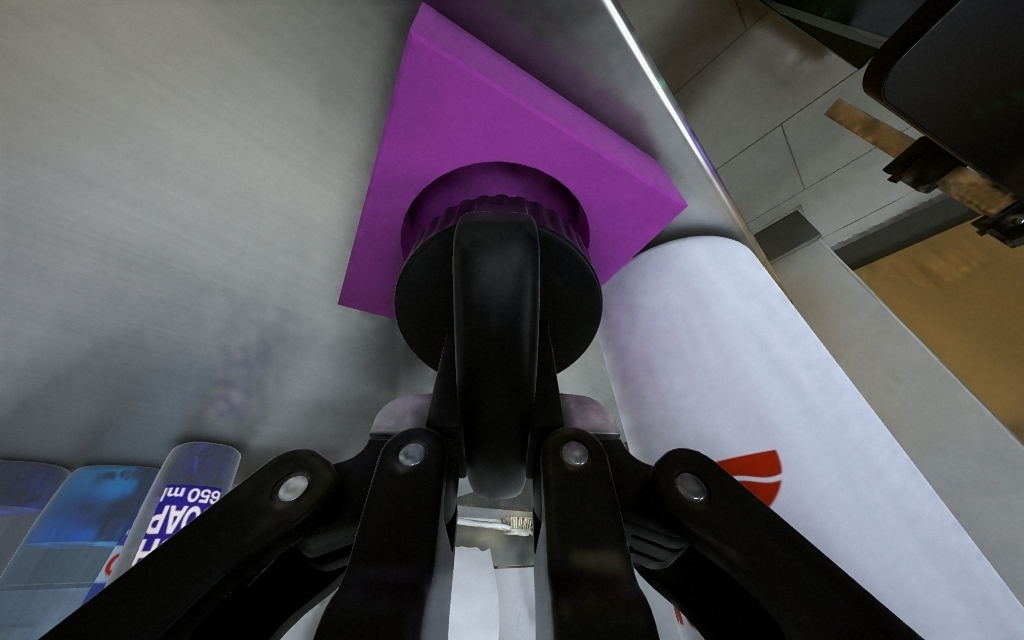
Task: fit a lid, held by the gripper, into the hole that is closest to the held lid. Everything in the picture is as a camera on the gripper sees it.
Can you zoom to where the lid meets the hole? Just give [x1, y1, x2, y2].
[300, 50, 890, 640]
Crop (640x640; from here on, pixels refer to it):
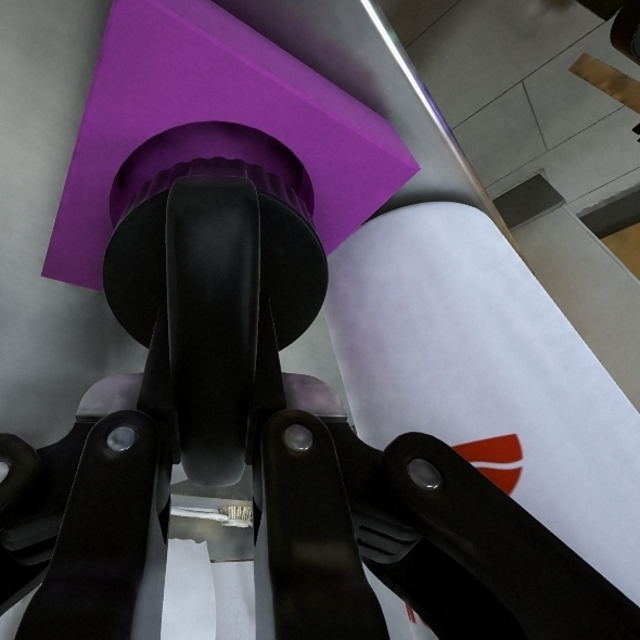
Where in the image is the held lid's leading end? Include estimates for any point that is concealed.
(217, 256)
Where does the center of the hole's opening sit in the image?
(213, 220)
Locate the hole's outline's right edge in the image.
(313, 214)
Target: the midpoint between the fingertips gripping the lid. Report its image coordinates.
(215, 318)
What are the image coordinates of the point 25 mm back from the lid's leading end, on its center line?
(216, 300)
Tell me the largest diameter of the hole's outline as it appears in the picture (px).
205 px
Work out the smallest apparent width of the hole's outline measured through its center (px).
161 px
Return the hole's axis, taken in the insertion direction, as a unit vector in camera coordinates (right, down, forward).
[-0.07, -0.79, 0.62]
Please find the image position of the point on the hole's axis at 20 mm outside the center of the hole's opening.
(216, 262)
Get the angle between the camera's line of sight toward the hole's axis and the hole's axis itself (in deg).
41°
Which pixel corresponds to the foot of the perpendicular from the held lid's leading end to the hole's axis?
(214, 240)
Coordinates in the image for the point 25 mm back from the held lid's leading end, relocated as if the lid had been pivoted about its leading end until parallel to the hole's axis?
(221, 315)
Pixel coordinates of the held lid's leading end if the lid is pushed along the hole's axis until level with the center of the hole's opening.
(216, 237)
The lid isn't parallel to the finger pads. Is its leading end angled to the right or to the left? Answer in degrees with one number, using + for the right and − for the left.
0
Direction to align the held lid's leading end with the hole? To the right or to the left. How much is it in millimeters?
Left, 0.6 mm
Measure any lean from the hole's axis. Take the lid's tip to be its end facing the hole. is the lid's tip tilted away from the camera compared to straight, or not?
yes
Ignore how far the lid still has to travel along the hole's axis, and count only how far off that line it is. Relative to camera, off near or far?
Far
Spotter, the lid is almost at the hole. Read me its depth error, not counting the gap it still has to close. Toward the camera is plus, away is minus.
-8.2 mm
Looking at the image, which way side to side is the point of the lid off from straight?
Right
